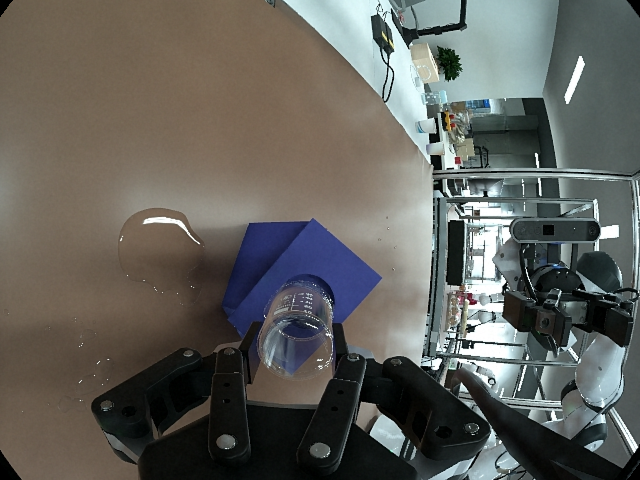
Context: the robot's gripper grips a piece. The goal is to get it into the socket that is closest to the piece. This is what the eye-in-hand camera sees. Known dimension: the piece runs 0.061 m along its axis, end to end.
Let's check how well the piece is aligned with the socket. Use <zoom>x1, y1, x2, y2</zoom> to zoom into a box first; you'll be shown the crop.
<zoom>240, 250, 360, 370</zoom>
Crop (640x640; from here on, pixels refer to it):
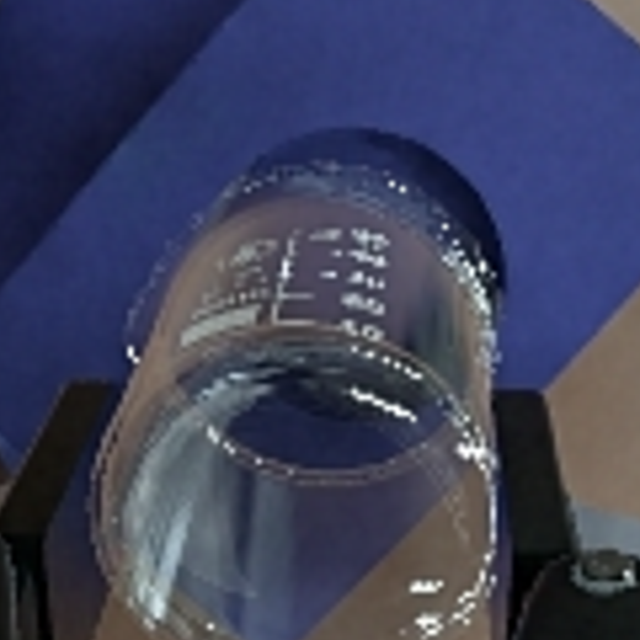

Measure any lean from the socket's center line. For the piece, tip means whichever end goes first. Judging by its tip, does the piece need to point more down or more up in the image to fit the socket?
down

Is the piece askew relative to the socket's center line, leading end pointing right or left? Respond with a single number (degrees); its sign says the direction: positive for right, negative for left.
-4

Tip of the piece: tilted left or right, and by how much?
Left by 4°

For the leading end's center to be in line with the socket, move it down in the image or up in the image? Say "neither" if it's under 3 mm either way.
neither

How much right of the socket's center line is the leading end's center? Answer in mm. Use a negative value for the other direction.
0.2
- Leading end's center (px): (312, 325)
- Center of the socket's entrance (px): (339, 275)
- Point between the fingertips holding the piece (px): (304, 458)
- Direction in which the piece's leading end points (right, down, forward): [-0.01, -0.12, 0.99]
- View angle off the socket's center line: 14°
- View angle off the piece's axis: 22°

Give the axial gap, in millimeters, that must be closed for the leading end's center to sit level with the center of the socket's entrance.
Unclear from nearly end-on: about 19 to 44 mm. A look from the side would settle it.
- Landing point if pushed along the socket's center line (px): (341, 275)
